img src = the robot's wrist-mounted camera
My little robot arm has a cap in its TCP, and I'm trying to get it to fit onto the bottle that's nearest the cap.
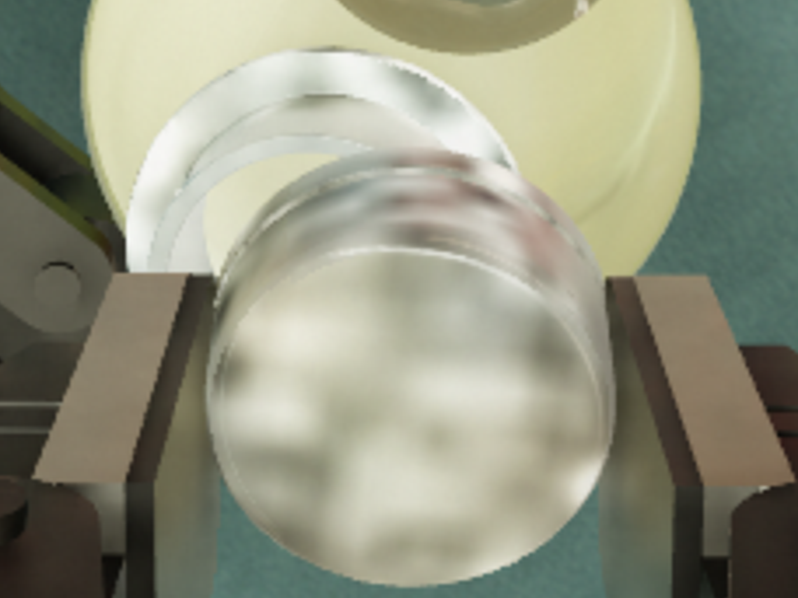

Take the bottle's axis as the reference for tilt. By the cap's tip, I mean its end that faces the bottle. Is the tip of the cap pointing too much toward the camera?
Yes
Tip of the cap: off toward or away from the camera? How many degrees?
Toward, 9°
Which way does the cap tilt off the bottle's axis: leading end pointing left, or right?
Left
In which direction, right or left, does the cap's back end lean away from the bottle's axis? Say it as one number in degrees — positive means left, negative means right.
-6
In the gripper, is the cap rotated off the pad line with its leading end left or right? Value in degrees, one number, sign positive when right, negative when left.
0
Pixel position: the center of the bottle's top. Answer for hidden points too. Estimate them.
[312, 298]
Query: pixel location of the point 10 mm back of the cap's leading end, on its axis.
[410, 401]
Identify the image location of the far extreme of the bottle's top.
[271, 453]
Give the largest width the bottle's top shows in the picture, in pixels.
340
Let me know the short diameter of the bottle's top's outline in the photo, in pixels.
321
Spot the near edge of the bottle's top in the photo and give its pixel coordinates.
[353, 138]
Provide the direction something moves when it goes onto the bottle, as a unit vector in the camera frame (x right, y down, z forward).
[0.07, -0.17, 0.98]
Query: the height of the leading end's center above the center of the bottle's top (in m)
0.005
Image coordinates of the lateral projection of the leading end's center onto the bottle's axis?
[304, 321]
